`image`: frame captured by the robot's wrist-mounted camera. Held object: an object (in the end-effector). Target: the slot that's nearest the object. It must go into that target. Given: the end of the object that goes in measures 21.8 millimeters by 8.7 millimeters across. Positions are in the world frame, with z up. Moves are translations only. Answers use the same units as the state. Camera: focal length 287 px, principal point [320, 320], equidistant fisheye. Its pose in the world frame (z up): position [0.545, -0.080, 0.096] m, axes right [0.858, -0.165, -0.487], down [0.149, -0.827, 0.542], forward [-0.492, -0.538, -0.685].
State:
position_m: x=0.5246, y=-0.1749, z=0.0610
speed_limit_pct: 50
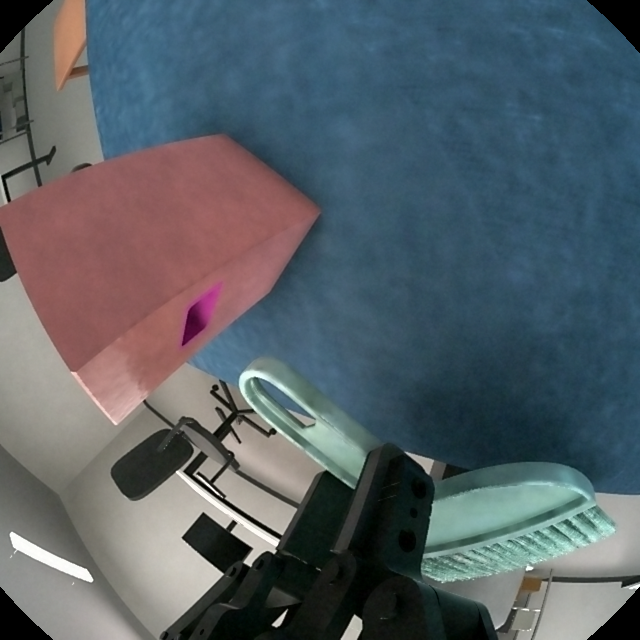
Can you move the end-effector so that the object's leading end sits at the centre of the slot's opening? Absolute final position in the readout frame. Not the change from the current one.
x=0.5132, y=-0.1564, z=0.0636
